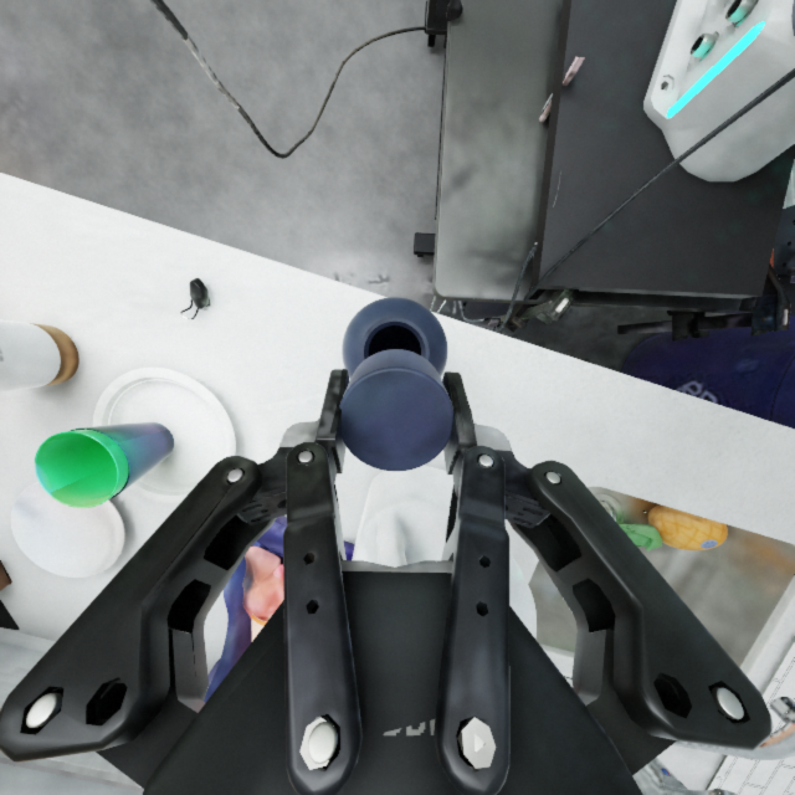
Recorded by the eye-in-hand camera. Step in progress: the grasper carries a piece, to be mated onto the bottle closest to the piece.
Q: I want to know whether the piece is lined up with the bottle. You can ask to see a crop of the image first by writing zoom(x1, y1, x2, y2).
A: zoom(290, 300, 500, 510)
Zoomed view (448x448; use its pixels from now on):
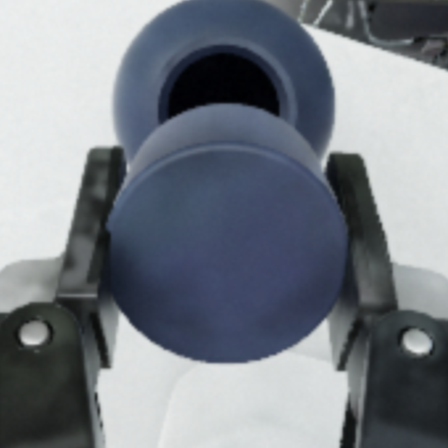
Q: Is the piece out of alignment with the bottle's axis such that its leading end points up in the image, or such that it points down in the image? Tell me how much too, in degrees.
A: 13.0 degrees up
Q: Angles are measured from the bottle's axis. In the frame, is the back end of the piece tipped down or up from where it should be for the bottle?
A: down
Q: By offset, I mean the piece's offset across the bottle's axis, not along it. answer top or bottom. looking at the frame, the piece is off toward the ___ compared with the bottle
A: bottom
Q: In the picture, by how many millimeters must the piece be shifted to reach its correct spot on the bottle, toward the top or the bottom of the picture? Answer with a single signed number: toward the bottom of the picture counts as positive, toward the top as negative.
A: -18 mm
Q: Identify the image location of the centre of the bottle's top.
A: (223, 112)
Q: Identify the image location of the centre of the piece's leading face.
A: (225, 201)
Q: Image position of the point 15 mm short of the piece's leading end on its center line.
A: (226, 231)
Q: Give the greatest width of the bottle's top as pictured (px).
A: 151
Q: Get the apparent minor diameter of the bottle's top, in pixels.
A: 146
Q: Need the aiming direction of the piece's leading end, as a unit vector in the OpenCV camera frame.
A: [-0.01, -0.38, 0.92]
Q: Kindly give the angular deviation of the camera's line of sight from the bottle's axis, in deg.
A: 0.8
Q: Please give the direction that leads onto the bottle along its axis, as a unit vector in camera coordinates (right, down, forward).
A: [-0.01, -0.16, 0.99]
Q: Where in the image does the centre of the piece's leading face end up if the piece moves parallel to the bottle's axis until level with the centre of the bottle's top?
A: (225, 185)
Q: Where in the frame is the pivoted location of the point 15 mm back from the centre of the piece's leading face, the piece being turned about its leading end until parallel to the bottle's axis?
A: (226, 213)
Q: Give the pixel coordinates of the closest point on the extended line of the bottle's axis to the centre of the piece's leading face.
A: (223, 113)
